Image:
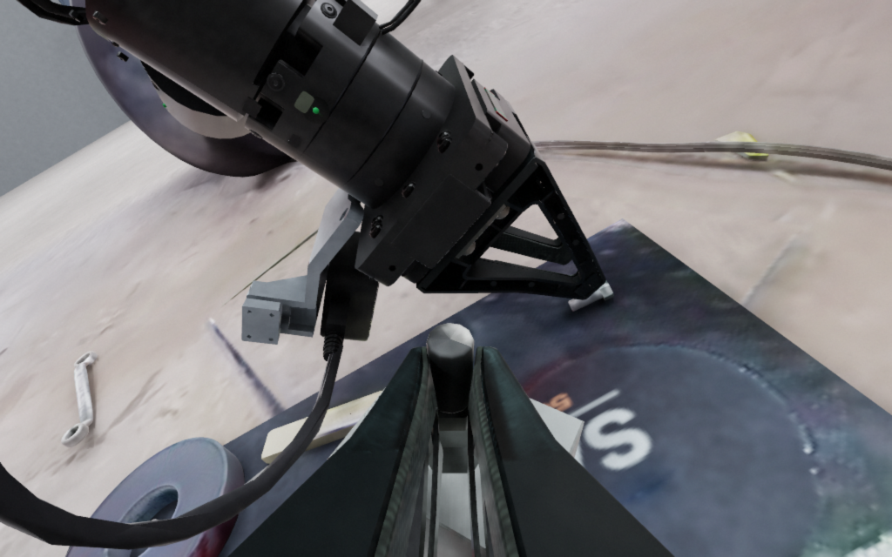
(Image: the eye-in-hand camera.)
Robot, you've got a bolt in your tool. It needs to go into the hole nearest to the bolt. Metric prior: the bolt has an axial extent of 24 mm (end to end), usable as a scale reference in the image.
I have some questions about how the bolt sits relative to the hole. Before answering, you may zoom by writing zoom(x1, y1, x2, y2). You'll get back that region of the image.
zoom(300, 287, 570, 557)
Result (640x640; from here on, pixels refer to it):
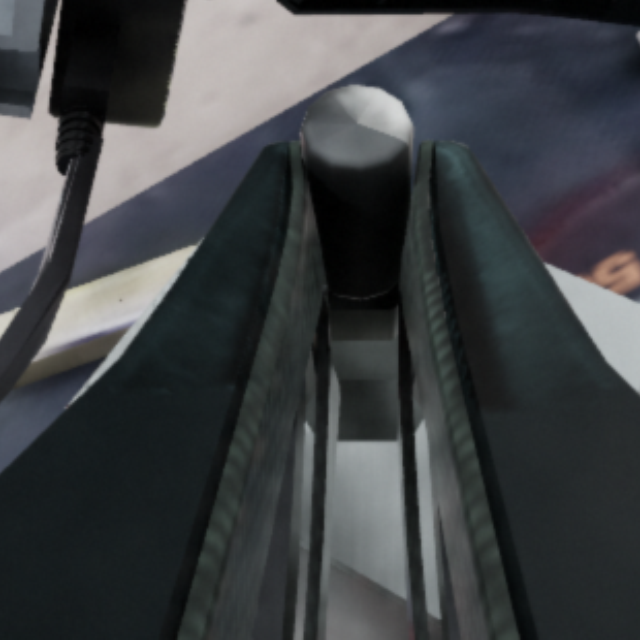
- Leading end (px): [358, 297]
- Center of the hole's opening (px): [362, 370]
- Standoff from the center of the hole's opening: 14.9 mm
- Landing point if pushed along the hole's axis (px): [361, 384]
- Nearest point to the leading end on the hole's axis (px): [359, 283]
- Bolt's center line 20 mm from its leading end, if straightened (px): [354, 153]
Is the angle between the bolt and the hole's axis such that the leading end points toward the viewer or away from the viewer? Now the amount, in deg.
Away, 1°
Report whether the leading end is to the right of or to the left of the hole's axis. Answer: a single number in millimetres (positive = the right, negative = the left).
-0.1
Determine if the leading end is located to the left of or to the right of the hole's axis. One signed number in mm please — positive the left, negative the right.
+0.1
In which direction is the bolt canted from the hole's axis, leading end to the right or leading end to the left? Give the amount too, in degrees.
Left, 1°
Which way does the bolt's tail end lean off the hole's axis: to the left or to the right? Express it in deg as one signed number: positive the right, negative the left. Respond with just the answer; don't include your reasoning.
+1
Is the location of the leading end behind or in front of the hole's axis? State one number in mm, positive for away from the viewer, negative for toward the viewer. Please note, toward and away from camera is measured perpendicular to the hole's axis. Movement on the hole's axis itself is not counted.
-1.5
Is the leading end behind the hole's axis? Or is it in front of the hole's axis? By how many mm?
In front, 1.5 mm
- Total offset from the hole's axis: 1.5 mm
